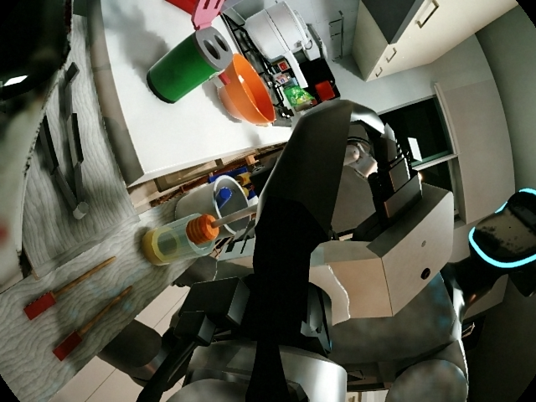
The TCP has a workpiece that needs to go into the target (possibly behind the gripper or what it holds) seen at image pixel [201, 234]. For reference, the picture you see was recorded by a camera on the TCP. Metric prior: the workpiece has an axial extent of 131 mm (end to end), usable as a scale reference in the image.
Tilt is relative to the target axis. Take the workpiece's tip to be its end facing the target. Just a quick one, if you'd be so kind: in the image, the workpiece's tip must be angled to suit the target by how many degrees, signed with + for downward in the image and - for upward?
-3°

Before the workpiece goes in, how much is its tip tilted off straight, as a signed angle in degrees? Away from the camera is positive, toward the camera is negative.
-7°

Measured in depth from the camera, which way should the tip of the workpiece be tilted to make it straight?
Away from the camera

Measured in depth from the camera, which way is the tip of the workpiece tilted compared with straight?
Toward the camera

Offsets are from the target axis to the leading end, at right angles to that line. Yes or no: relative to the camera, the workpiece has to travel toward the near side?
No

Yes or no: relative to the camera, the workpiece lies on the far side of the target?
No

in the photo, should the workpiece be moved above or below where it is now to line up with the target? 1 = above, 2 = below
2

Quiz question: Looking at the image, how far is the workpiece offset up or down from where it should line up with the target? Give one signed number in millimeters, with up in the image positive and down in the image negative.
+4 mm

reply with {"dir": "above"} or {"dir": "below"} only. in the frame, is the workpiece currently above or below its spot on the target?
{"dir": "above"}
